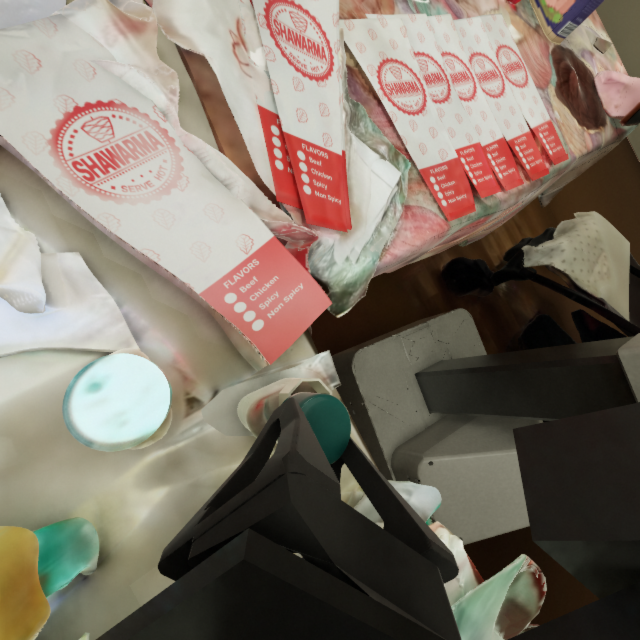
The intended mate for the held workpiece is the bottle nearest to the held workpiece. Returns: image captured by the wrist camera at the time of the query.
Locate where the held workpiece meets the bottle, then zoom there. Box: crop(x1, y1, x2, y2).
crop(230, 330, 390, 490)
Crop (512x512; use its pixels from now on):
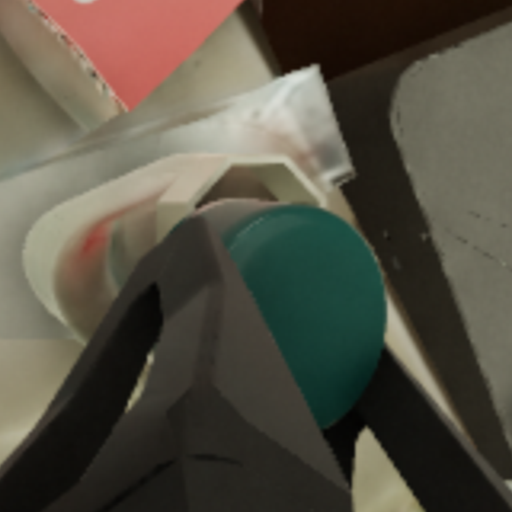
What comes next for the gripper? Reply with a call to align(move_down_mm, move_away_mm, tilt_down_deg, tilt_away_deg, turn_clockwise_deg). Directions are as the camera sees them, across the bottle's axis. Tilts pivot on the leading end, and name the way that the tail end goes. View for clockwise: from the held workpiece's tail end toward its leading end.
align(-12.4, 5.2, -2, -7, 0)
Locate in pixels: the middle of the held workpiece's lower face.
[233, 302]
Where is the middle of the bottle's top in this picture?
[259, 233]
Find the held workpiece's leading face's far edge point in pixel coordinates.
[318, 311]
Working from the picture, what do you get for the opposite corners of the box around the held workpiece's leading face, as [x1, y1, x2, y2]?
[139, 198, 319, 411]
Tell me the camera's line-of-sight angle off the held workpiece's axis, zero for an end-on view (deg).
29.8°
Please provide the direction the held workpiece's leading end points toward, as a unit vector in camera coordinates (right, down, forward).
[-0.52, 0.14, 0.84]
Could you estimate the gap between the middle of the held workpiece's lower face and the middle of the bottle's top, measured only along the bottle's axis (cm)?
0.5 cm
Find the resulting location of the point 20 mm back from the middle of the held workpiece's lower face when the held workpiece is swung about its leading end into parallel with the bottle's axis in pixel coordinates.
[281, 313]
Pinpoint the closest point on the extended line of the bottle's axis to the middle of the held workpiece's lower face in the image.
[270, 233]
